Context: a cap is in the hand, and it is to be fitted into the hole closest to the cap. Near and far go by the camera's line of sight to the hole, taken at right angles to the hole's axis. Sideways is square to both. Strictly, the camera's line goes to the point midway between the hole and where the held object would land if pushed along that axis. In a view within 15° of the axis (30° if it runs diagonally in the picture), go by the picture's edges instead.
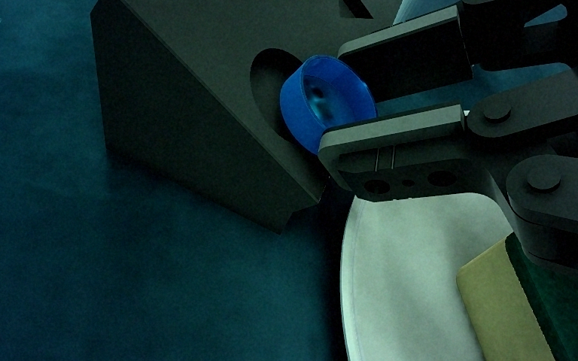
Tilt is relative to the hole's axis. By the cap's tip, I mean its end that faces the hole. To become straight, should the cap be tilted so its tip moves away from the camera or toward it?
It should be tilted so its tip moves toward the camera.
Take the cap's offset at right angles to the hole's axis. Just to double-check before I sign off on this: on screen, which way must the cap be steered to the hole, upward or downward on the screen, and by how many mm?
Upward, 9.4 mm
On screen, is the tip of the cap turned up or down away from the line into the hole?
down
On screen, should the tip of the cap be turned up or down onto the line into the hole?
up
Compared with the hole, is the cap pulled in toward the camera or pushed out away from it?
Pushed out
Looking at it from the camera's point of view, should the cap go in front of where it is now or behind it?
front
